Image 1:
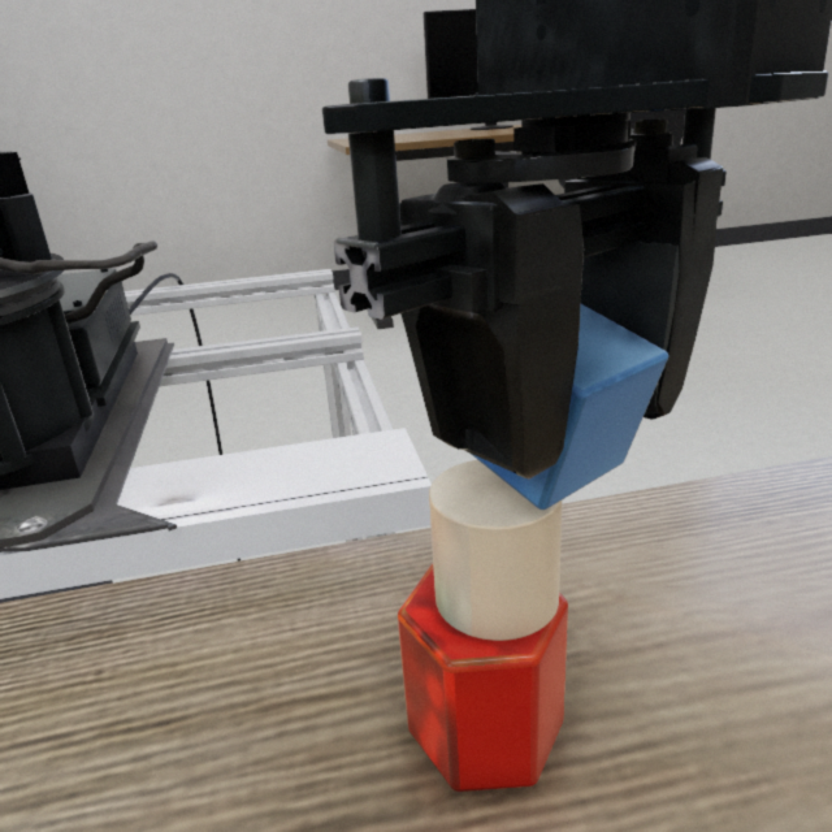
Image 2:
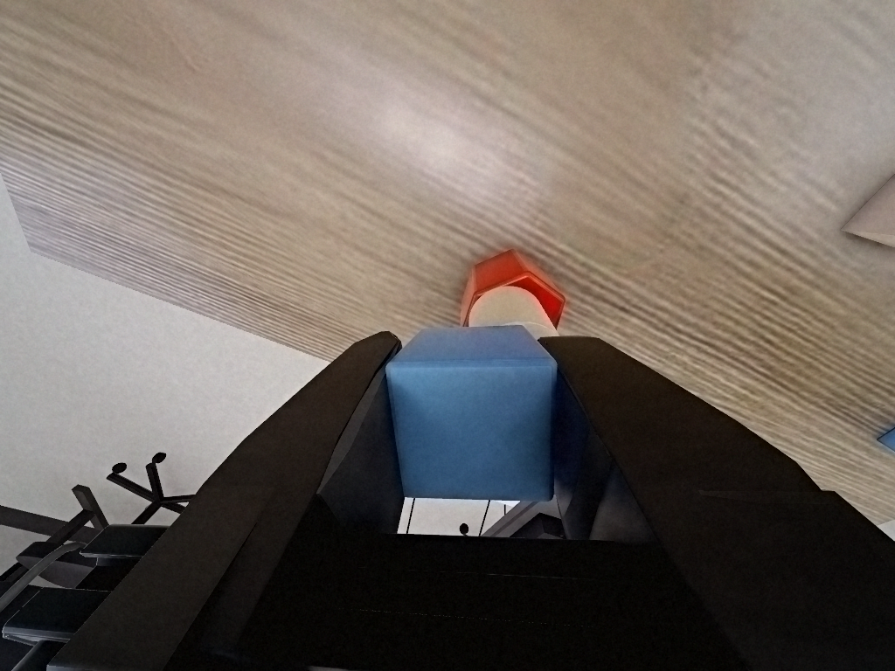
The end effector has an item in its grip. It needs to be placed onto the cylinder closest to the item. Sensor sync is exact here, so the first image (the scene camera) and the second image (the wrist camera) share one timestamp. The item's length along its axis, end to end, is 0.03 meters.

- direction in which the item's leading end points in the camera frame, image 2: [0.10, -0.23, 0.97]
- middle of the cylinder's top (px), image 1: [494, 488]
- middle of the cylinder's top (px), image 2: [517, 365]
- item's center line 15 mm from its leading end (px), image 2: [472, 398]
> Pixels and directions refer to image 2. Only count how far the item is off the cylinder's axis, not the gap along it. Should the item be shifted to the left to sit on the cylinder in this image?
No
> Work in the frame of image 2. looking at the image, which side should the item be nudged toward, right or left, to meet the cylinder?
right
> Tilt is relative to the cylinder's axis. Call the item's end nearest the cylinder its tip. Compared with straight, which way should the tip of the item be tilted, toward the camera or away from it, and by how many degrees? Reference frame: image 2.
Toward the camera, 17°
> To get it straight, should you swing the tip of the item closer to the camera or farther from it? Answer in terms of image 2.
closer
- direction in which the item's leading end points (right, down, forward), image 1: [-0.14, 0.79, 0.60]
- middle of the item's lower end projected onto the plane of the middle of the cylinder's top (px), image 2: [472, 365]
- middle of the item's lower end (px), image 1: [536, 450]
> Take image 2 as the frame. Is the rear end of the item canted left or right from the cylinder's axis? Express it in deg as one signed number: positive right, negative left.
1
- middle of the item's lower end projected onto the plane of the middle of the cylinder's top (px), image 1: [536, 467]
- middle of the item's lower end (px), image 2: [473, 374]
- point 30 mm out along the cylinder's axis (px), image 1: [492, 359]
